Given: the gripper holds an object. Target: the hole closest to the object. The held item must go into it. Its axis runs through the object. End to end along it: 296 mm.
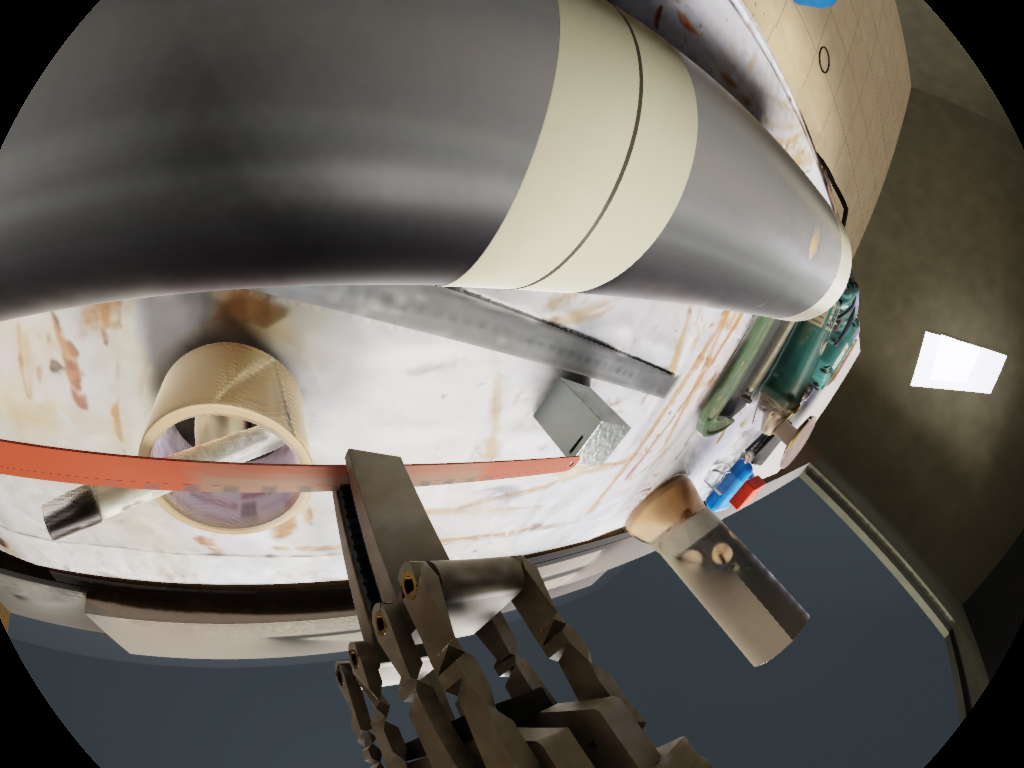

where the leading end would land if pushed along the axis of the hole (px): x=582, y=463
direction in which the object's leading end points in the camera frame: [0.63, 0.12, 0.77]
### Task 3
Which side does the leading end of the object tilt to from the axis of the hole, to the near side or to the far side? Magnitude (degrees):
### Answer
8.7 degrees to the far side
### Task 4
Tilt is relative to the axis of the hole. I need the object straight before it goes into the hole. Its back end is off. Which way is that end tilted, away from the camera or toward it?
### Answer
Toward the camera.
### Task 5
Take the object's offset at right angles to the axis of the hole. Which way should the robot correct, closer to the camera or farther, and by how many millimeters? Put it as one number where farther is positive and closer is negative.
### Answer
+7 mm
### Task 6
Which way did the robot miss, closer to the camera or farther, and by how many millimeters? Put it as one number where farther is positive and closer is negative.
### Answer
-7 mm
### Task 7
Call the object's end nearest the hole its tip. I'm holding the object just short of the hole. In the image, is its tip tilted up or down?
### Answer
Up
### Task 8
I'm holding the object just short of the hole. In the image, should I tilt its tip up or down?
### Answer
Down
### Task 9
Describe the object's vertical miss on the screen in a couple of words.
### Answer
Too far down
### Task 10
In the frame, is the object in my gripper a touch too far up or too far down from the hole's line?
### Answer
down
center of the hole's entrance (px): x=576, y=444
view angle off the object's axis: 29.5 degrees
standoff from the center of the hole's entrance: 6 mm
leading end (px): x=576, y=462
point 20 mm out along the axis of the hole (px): x=556, y=441
